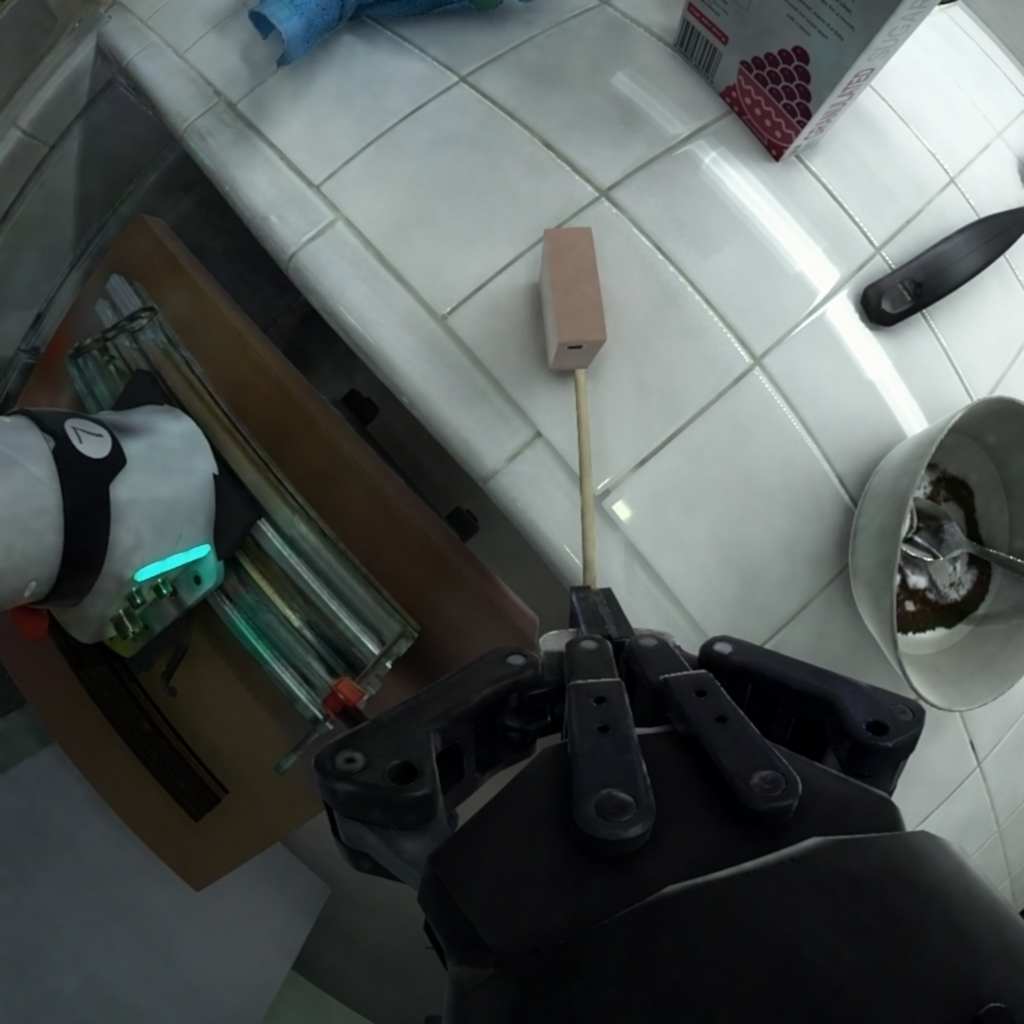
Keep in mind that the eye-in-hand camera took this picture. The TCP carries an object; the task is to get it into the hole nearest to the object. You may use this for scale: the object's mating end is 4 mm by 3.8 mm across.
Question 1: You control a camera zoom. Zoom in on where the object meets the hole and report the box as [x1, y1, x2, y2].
[500, 320, 650, 470]
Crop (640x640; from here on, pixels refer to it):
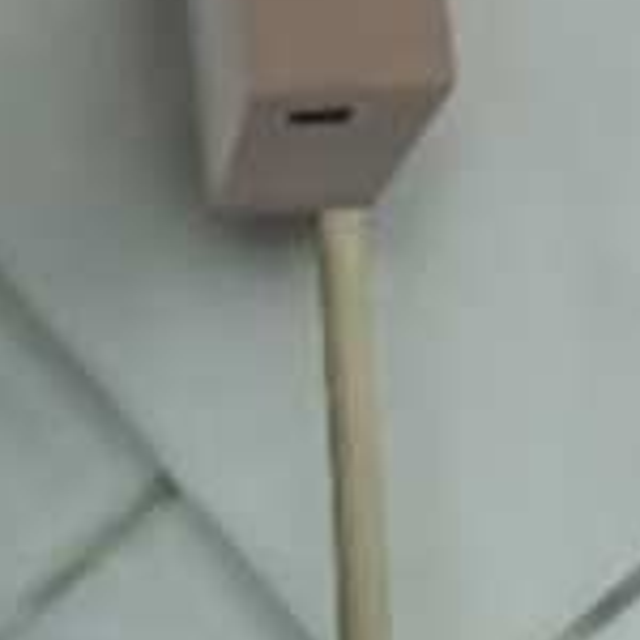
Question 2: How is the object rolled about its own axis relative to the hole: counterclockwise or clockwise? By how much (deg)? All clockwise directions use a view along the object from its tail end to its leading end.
Unclear from this view: probably between 28 degrees clockwise and 15 degrees counterclockwise. A closer look or another angle would help.
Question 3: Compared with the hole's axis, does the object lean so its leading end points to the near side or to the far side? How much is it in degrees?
15 degrees to the far side
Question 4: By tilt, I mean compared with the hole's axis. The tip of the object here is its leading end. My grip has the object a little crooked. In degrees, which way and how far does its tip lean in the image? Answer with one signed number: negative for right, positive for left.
-2°
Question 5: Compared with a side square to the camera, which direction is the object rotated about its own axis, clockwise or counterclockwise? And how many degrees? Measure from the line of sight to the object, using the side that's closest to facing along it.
Unclear from this view: somewhere between 33 degrees clockwise and 10 degrees counterclockwise. I'd look again from closer, or from another side.
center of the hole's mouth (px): [321, 116]
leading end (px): [340, 219]
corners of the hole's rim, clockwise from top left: [290, 111], [359, 106], [351, 121], [283, 126]
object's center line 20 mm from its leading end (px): [353, 437]
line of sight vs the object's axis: 65 degrees
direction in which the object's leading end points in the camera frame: [-0.02, -0.98, 0.17]
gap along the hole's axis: 9.2 mm
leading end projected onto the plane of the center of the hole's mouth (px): [328, 116]
